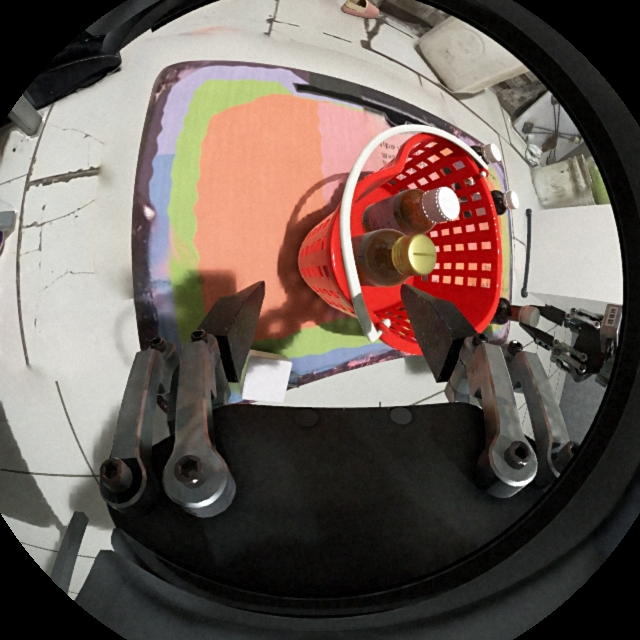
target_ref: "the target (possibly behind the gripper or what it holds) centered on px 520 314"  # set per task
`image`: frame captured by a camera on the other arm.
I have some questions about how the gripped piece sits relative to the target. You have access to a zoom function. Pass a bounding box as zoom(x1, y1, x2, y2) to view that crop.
zoom(480, 250, 580, 350)
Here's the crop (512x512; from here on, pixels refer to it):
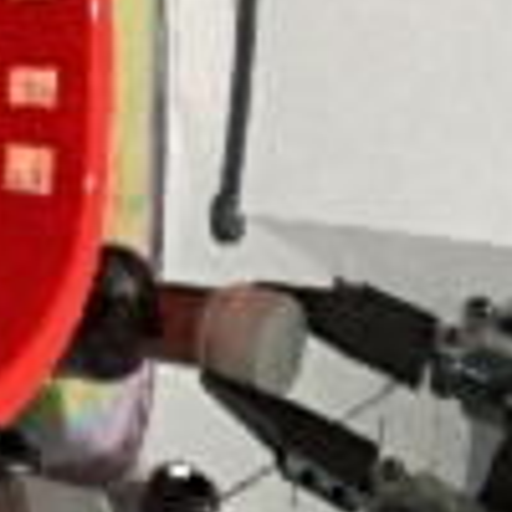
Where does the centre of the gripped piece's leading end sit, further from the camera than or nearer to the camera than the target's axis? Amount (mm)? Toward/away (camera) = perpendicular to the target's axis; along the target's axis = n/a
Can't tell exactly from this view: probably between 7.0 mm nearer and 11.0 mm further. A closer look or another angle would help.
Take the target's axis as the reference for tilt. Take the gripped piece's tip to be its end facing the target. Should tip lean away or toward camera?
toward
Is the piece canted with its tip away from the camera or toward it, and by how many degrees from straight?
Tip away from the camera, 9°
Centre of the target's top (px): [209, 328]
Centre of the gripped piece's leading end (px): [224, 337]
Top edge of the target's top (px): [214, 285]
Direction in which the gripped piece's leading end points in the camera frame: [-0.23, -0.22, 0.95]
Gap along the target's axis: 5.9 mm
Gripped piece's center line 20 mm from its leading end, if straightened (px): [283, 346]
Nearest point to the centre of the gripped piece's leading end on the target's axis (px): [226, 331]
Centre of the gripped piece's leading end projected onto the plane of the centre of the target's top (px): [207, 334]
